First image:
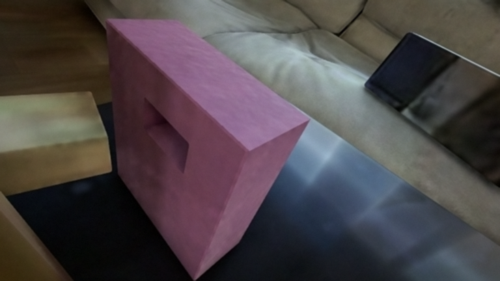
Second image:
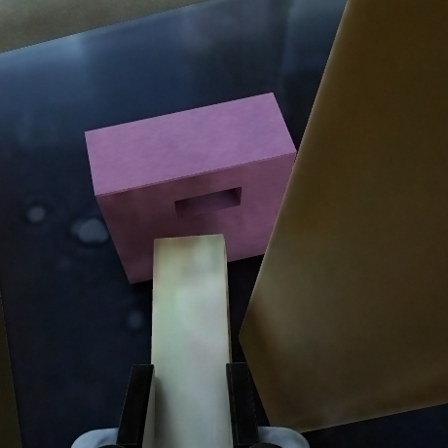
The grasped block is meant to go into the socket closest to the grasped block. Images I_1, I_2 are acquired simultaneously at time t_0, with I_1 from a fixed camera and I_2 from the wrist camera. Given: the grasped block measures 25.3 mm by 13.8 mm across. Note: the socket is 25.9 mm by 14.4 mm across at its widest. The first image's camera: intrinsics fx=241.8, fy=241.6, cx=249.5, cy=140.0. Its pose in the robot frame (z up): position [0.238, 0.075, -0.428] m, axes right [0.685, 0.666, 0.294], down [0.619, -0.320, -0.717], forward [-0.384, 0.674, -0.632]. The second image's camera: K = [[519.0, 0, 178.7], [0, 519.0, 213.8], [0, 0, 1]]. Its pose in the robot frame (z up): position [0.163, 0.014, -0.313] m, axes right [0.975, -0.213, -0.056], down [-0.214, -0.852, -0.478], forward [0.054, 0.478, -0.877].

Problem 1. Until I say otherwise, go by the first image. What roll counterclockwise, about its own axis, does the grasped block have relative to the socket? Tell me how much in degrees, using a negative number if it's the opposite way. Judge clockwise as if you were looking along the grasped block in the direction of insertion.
5

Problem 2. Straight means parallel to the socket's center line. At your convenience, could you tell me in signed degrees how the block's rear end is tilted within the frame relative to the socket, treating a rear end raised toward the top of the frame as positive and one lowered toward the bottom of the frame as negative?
+9°

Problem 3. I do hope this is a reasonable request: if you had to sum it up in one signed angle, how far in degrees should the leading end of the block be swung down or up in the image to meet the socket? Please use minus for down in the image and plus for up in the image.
+9°

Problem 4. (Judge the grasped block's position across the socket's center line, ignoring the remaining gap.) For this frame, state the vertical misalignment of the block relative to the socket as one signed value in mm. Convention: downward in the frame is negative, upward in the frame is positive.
+7 mm

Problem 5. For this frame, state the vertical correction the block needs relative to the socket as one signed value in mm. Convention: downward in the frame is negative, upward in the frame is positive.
-7 mm

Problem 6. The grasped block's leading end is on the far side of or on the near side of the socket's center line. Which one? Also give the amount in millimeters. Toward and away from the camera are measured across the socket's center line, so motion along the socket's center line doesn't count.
Far side, 7 mm

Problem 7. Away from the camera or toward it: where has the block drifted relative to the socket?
Away from it

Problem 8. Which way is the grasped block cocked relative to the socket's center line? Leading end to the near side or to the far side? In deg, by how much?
Near side, 9°

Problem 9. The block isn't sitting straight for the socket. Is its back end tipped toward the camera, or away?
Away

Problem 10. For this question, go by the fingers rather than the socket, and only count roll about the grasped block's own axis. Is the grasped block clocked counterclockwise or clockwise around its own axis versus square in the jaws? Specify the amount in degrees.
Counterclockwise, 6°

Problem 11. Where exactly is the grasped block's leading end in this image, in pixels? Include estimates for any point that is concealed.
[101, 129]

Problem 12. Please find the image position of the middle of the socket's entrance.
[163, 135]

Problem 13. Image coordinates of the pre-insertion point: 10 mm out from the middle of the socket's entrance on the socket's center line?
[134, 145]

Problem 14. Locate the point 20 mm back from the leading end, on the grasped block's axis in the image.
[14, 141]

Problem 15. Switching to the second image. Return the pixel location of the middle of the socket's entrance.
[208, 203]

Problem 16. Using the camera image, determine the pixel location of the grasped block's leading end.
[190, 243]

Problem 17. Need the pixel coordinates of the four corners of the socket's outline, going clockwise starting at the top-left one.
[174, 201], [242, 186], [240, 205], [176, 219]

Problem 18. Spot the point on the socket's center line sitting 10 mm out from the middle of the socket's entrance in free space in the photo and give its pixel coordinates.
[214, 225]

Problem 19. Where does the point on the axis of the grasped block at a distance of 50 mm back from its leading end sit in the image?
[193, 383]

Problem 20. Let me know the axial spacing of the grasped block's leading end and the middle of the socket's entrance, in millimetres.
15 mm

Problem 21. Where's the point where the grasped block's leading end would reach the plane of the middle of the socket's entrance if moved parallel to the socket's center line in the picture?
[181, 209]

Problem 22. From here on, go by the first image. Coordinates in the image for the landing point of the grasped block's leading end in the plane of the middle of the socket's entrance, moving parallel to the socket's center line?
[147, 117]
